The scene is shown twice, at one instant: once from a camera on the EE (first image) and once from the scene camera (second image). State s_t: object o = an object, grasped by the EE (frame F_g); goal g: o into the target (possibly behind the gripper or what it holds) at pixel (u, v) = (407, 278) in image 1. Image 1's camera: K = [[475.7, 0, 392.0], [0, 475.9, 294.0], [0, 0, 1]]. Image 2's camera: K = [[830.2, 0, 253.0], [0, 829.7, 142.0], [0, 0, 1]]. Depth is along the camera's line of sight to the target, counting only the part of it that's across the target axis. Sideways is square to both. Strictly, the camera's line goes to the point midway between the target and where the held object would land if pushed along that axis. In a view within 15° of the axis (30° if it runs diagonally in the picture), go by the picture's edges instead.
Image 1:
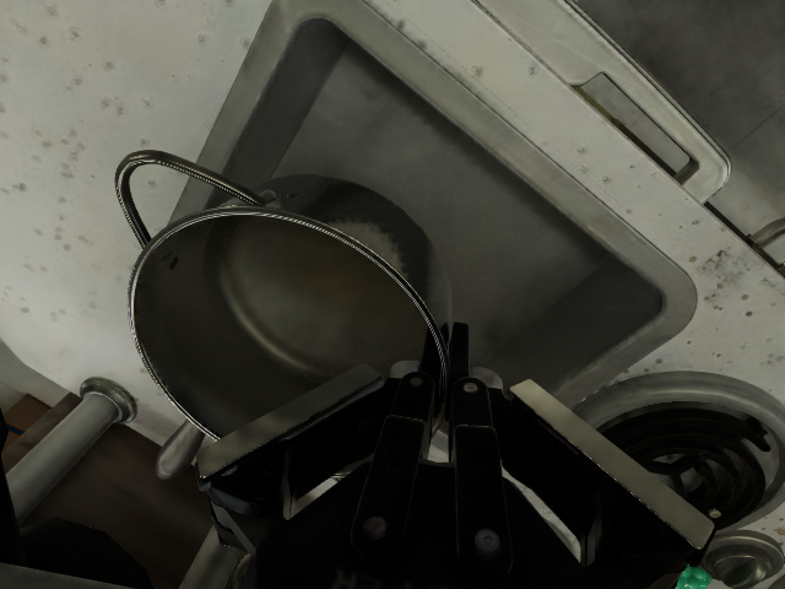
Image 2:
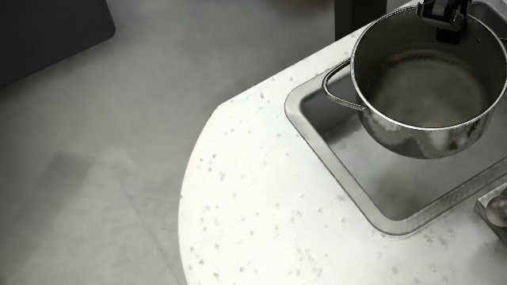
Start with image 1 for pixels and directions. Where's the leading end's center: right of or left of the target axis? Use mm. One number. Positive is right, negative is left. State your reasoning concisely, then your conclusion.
Leading end at (333,286), target at (407,278)
Gap along the axis ≈ 33.4 mm
Pushed straight in, it lands at (350,257)
Its miss has a component of 60.2 px left
Scale that way ≈ 1.81 px/mm
Offset = 60.2 / 1.81 = 33.3 mm
Final answer: -33.3

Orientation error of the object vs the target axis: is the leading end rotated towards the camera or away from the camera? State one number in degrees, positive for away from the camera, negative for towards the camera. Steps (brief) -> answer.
If it were straight, the object would be seen about 35° from end-on
It's seen about 36° from end-on
Its tail end leans 36 - 35 = 1° away from the camera, so its leading end points towards the camera
Final answer: -1
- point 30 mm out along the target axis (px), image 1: (398,306)
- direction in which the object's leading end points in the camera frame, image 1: [0.21, -0.51, 0.84]
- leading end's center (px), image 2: (423,105)
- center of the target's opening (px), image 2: (440,102)
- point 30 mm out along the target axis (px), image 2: (444,83)
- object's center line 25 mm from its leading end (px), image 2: (425,89)
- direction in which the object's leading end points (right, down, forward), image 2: [0.10, 0.52, 0.85]
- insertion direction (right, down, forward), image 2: [0.10, 0.54, 0.84]
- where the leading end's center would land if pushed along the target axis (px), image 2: (420,126)
